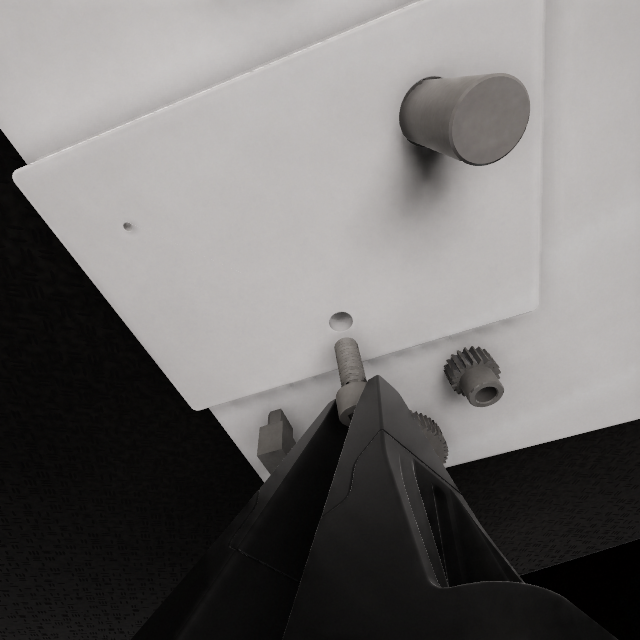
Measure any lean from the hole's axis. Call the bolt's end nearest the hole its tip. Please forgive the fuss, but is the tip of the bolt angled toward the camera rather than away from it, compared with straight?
Yes
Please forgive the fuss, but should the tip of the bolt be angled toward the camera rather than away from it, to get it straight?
No
